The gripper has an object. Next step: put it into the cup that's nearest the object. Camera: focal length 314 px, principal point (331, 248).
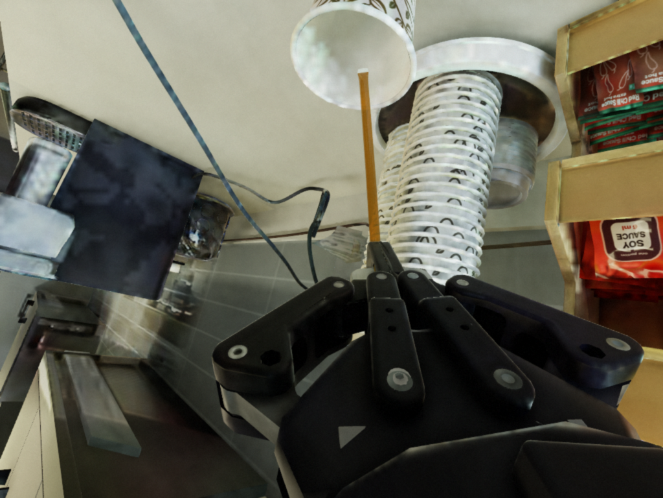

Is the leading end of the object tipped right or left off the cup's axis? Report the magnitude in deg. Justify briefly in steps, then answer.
Leading end at (362, 68)
50 mm back along its center line: (366, 130)
If it were straight, that would be at (347, 131)
The difference has a component of 18.6 px right
At about 1.54 px/mm, that's 18.6 / 1.54 = 12.1 mm
Its back end leans asin(12.1 / 50) = 14° that way, so its leading end points left
Answer: left, 14°
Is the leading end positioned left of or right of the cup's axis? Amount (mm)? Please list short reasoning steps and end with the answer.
Leading end at (362, 68), cup at (351, 68)
Gap along the axis ≈ 3.8 mm
Pushed straight in, it lands at (363, 63)
Its miss has a component of 10.9 px right
Scale that way ≈ 1.43 px/mm
Offset = 10.9 / 1.43 = 7.6 mm
Answer: right, 7.6 mm
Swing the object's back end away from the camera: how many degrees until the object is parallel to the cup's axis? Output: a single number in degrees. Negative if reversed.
5
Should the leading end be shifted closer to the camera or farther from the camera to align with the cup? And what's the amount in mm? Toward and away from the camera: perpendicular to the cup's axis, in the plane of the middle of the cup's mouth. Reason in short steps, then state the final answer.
Leading end at (362, 68), cup at (351, 68)
Gap along the axis ≈ 3.8 mm
Pushed straight in, it lands at (363, 63)
Its miss has a component of 7.7 px closer to the camera
Scale that way ≈ 1.13 px/mm
Offset = 7.7 / 1.13 = 6.8 mm
Answer: farther, 6.8 mm
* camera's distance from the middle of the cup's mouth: 25.7 cm
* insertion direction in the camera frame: [0.22, -0.95, 0.22]
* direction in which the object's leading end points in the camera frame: [-0.03, -0.96, 0.28]
